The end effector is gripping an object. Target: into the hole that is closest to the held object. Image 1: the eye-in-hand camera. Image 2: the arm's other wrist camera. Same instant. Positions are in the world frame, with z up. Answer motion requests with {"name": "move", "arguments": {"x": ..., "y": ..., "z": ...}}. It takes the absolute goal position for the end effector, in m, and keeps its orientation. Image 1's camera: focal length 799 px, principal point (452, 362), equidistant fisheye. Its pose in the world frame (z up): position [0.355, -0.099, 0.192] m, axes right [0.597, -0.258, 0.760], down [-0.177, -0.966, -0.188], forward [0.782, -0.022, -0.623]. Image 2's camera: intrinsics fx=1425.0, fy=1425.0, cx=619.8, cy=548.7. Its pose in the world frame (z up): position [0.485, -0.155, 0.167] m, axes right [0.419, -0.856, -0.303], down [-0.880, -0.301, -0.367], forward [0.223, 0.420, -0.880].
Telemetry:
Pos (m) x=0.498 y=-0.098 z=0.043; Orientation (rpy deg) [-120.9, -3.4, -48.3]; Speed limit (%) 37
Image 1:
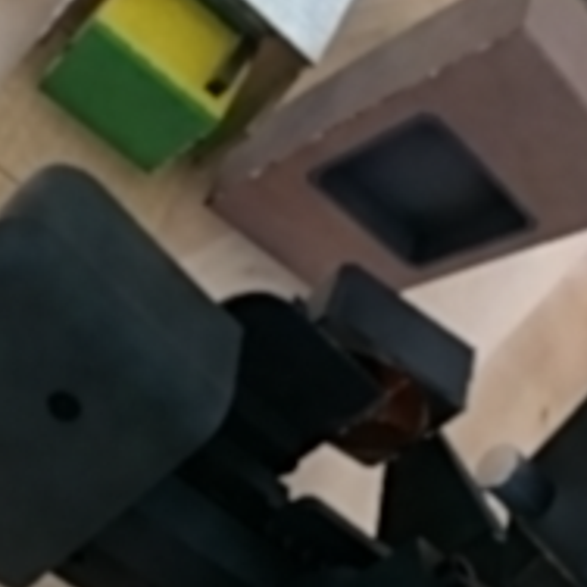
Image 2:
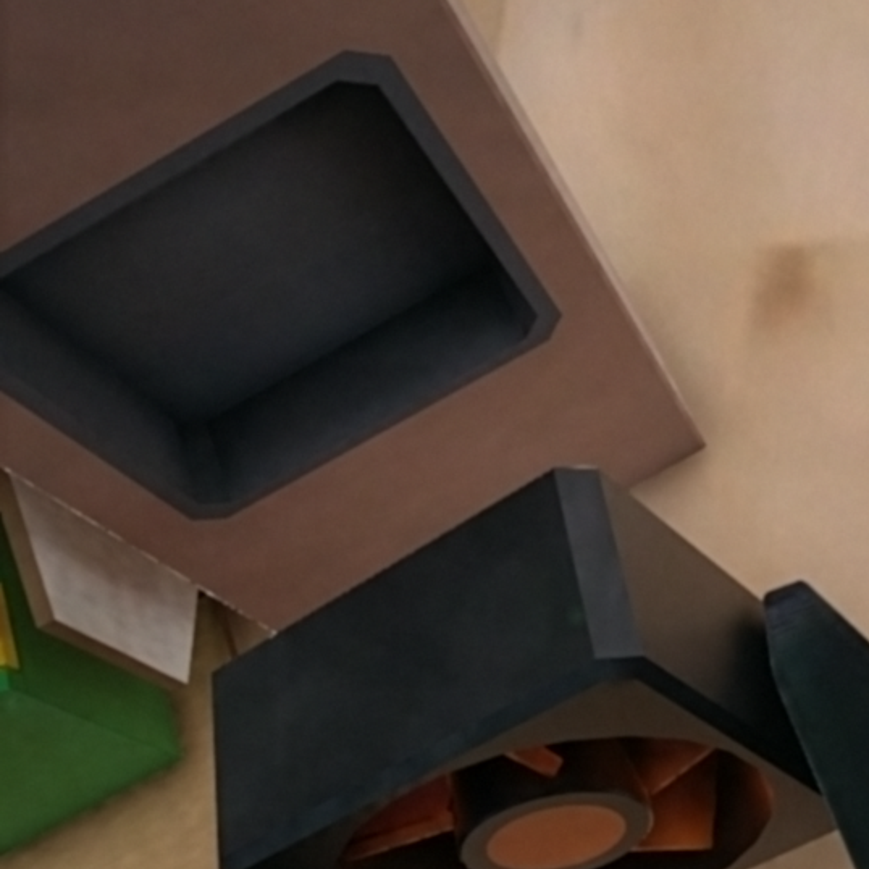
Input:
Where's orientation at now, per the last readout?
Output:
[-120.9, -3.4, -48.3]

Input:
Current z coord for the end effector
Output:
0.043 m
